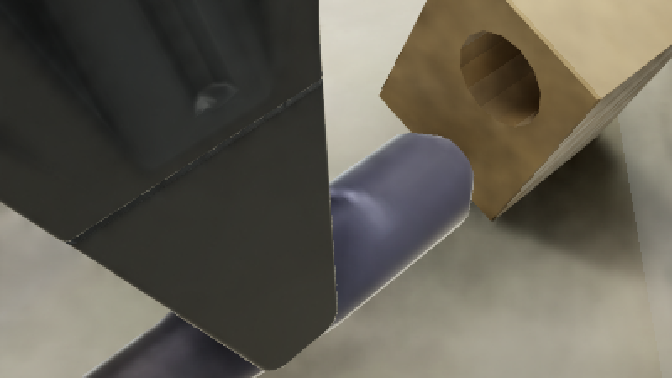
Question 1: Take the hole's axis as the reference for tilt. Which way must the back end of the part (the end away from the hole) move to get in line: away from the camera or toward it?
Toward it

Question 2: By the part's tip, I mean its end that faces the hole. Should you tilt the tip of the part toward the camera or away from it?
away

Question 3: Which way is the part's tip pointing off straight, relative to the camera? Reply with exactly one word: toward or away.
toward

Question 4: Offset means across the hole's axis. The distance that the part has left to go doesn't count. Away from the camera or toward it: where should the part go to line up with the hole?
Away from it

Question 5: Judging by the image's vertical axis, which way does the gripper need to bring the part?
Up
